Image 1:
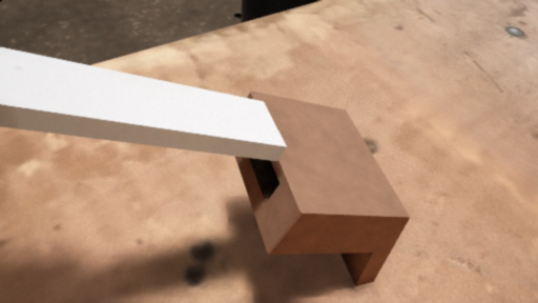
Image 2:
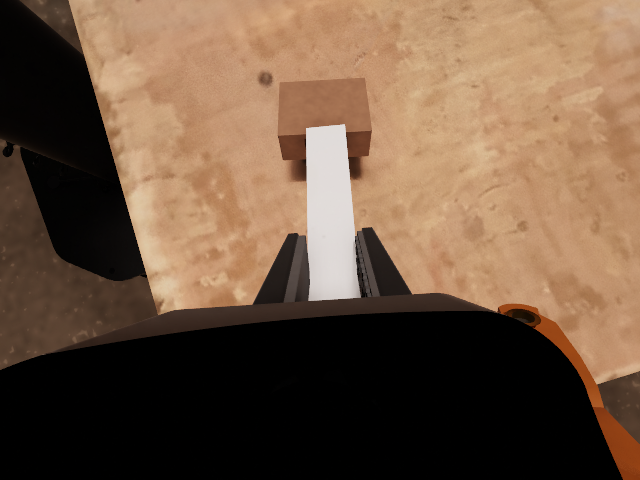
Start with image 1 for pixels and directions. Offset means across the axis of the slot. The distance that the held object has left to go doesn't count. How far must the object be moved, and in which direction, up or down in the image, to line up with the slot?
10.9 mm down
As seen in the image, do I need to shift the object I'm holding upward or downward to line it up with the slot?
downward
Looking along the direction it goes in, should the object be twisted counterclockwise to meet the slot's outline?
No.
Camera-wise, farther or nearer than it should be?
Nearer
